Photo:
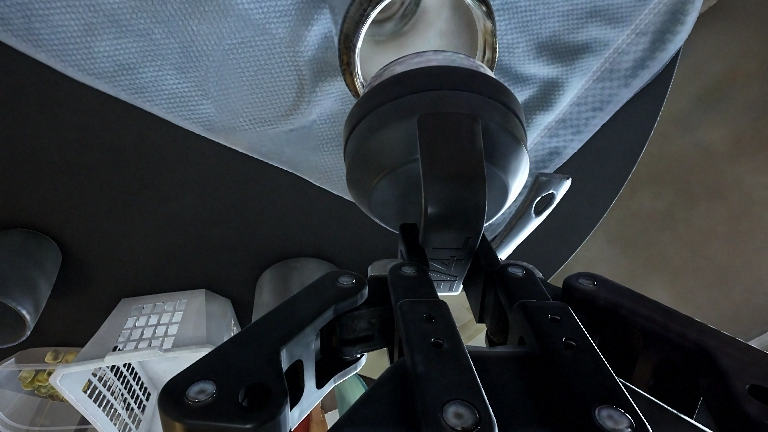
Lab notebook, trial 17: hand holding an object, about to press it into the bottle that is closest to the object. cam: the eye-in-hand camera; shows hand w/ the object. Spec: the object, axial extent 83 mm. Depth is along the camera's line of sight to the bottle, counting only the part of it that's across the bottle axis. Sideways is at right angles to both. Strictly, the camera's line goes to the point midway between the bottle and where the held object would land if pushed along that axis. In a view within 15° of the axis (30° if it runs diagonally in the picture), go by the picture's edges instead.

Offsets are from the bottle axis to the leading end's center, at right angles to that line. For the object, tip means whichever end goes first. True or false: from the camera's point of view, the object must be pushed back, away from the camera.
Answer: False

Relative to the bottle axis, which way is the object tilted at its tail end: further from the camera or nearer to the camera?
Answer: further

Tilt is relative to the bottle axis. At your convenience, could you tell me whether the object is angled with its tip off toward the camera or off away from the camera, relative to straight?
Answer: Toward

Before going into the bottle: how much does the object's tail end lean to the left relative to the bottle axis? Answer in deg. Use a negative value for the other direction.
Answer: 16

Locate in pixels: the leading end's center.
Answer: [429, 113]

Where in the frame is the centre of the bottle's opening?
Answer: [426, 63]

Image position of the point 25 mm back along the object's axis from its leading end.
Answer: [433, 152]

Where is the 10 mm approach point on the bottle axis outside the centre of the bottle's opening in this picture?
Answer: [431, 70]

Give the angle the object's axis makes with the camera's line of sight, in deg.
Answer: 42

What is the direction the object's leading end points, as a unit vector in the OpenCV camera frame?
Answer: [0.00, -0.82, 0.58]

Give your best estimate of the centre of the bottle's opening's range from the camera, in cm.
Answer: 22.8 cm

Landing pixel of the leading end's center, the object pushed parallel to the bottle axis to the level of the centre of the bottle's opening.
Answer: [417, 91]

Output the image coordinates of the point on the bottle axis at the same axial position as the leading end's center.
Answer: [439, 83]
